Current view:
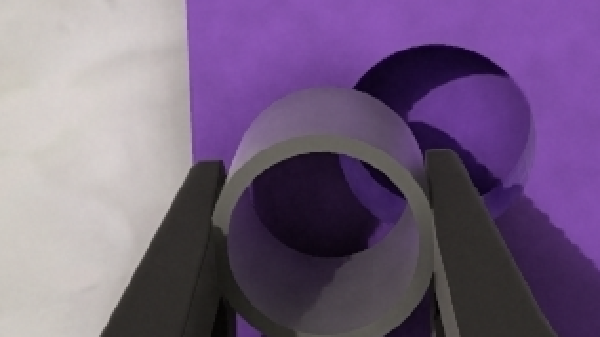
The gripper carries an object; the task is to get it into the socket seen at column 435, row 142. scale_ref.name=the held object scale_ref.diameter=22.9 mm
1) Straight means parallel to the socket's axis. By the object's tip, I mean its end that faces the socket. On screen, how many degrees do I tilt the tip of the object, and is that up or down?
2°, down
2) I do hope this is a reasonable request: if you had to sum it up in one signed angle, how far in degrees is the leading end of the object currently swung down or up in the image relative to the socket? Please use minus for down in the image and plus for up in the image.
+2°
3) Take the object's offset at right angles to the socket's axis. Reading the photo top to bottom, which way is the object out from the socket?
Toward the bottom
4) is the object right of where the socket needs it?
no
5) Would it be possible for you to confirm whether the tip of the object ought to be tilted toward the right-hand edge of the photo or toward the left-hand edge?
It ought to be tilted toward the right-hand edge.
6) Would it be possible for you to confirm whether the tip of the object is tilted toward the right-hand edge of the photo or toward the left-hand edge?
It is tilted toward the left-hand edge.
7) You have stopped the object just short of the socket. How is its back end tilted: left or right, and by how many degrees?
Right, 5°
